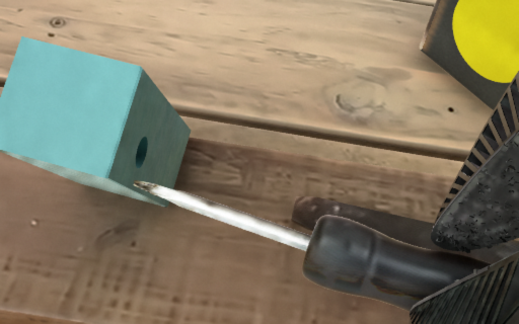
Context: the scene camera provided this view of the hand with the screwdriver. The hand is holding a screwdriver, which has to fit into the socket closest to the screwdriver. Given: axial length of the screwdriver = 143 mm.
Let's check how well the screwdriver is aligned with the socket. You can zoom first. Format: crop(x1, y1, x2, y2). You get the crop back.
crop(90, 90, 260, 260)
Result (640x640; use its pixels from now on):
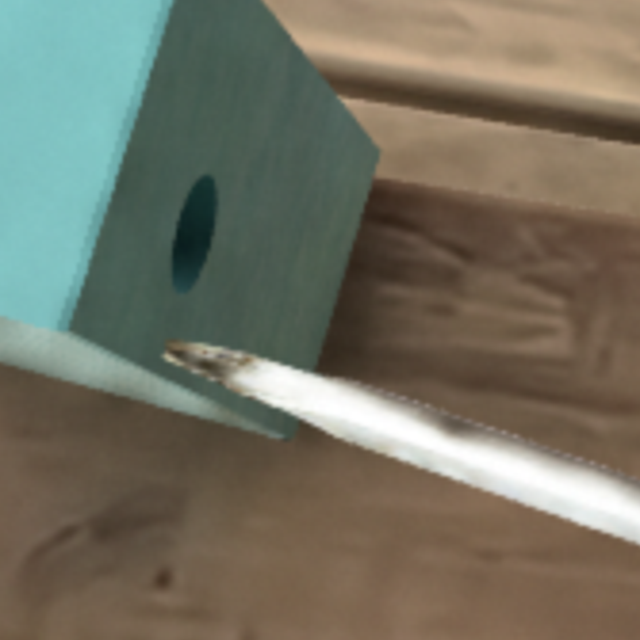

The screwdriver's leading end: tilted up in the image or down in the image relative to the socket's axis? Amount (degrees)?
Up, 4 degrees

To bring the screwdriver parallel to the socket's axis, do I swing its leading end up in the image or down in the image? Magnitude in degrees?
Down, 4 degrees

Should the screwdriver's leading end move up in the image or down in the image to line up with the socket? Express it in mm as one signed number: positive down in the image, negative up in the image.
-8.8

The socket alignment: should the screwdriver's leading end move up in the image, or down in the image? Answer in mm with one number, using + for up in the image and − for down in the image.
8.8

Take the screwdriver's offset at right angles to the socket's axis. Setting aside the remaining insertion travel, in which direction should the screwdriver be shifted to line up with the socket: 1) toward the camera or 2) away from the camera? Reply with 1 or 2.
2

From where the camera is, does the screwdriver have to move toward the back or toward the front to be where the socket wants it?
back
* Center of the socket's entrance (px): [194, 235]
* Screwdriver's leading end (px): [164, 347]
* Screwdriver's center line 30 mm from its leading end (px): [537, 478]
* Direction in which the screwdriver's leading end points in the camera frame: [-0.93, -0.31, 0.18]
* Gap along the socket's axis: 0.8 mm
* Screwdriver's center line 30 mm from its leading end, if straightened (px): [549, 451]
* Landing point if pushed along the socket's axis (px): [154, 344]
